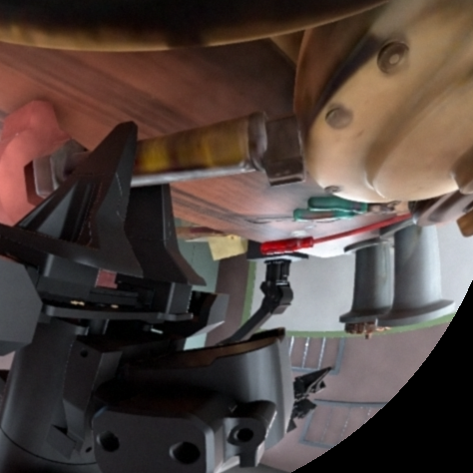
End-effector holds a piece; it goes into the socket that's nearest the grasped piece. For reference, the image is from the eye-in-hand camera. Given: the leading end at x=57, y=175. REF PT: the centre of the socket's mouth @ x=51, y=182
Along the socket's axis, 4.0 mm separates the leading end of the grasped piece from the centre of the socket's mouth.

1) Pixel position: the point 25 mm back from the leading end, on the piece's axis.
x=83, y=171
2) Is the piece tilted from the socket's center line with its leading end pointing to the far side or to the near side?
Near side
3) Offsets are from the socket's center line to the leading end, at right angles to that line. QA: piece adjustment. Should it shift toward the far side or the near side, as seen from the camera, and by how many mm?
Near side, 2.7 mm
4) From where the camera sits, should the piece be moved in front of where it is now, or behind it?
in front
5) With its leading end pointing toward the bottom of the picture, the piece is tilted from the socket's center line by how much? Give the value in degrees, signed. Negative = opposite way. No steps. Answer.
-1
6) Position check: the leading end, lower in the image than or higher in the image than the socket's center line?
Higher
